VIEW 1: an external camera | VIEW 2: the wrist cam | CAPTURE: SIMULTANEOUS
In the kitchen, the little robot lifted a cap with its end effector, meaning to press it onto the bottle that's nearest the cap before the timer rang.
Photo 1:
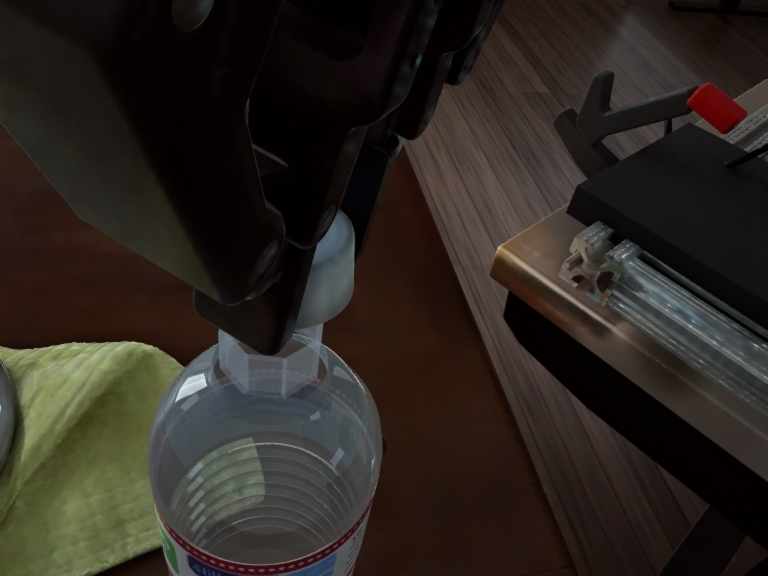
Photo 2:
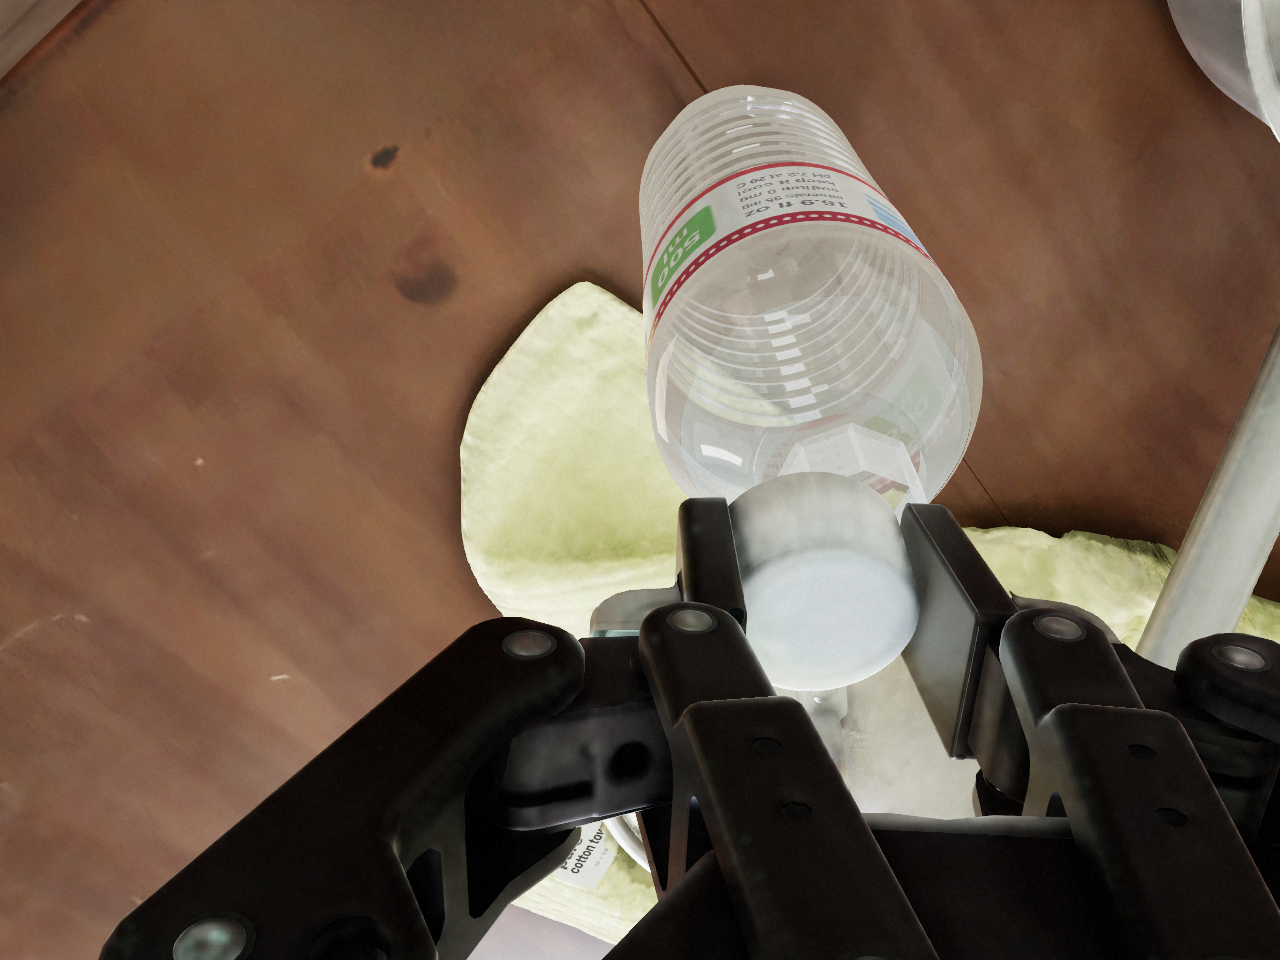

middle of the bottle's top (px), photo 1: (272, 322)
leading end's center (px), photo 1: (290, 285)
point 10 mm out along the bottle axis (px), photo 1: (273, 291)
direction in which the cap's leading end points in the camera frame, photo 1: [-0.06, 0.74, 0.66]
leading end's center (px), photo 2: (803, 549)
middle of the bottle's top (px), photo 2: (858, 529)
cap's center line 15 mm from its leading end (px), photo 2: (817, 615)
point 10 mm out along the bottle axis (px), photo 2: (871, 566)
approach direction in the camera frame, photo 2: [-0.01, -0.51, 0.86]
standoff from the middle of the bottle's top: 3.9 mm
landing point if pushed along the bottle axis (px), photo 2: (800, 535)
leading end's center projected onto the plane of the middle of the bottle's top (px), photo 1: (289, 297)

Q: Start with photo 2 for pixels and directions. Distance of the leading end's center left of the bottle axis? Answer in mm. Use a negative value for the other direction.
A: 9.0

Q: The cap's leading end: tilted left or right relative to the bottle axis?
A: right

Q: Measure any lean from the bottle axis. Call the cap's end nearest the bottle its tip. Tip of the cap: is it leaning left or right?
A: Right.

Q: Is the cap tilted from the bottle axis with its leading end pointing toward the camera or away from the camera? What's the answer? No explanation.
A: toward

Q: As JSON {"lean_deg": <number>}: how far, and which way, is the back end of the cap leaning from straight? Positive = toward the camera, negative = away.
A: {"lean_deg": -5}
